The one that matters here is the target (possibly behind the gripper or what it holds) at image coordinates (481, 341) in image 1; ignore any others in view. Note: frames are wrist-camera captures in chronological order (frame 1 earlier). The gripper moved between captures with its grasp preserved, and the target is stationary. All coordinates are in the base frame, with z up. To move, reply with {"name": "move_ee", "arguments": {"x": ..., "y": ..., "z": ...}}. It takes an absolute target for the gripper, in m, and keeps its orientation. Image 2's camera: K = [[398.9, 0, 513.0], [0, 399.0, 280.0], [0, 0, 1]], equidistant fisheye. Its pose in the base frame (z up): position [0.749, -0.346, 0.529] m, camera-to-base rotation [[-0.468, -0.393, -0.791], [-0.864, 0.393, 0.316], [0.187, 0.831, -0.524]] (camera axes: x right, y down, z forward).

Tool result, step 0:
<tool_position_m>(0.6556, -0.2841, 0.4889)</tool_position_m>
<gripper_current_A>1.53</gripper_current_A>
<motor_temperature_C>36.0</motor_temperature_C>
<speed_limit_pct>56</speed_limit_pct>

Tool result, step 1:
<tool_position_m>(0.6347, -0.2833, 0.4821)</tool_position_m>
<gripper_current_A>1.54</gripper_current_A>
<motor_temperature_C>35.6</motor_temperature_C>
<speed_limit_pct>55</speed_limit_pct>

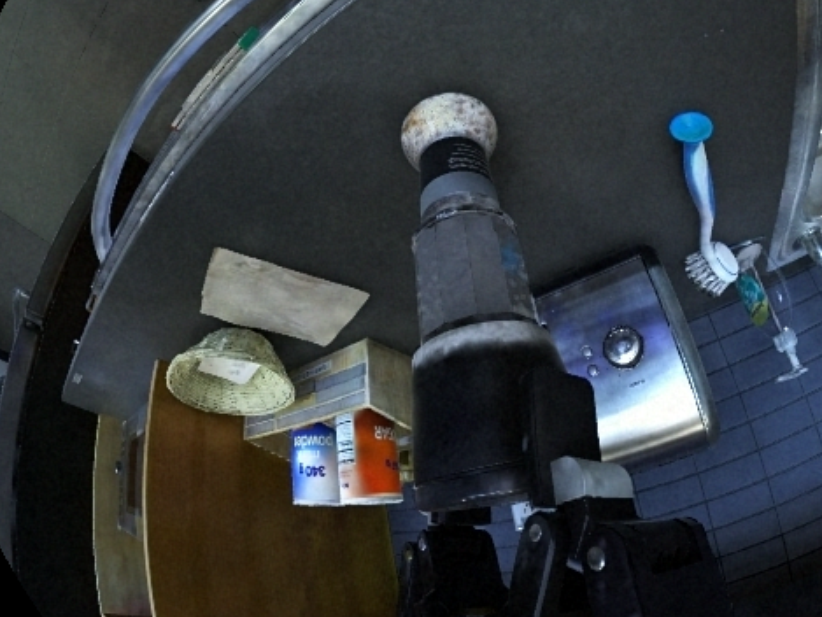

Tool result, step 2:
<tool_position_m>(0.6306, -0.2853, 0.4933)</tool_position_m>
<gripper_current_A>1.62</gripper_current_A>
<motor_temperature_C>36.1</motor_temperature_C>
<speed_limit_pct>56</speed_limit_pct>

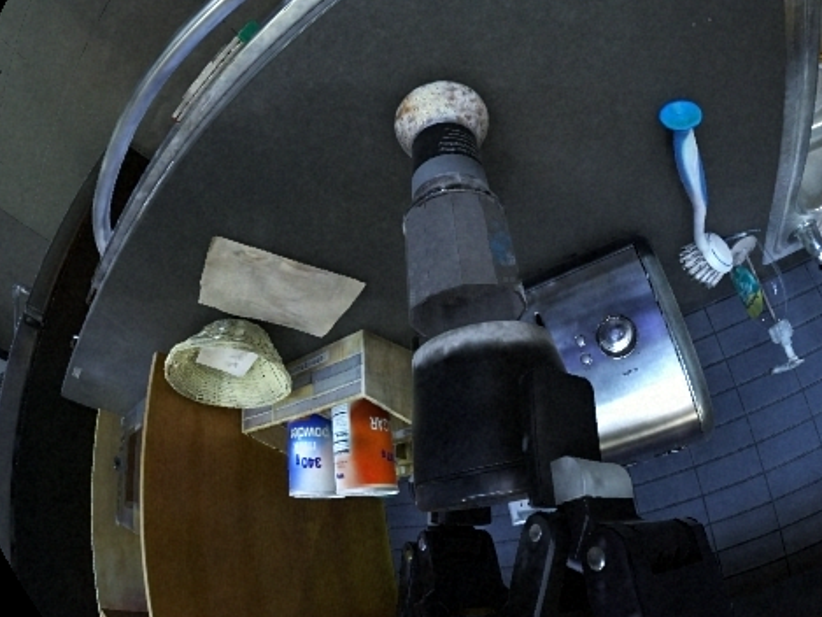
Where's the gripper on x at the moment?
0.6306

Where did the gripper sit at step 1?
(0.6347, -0.2833, 0.4821)

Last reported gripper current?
1.62 A
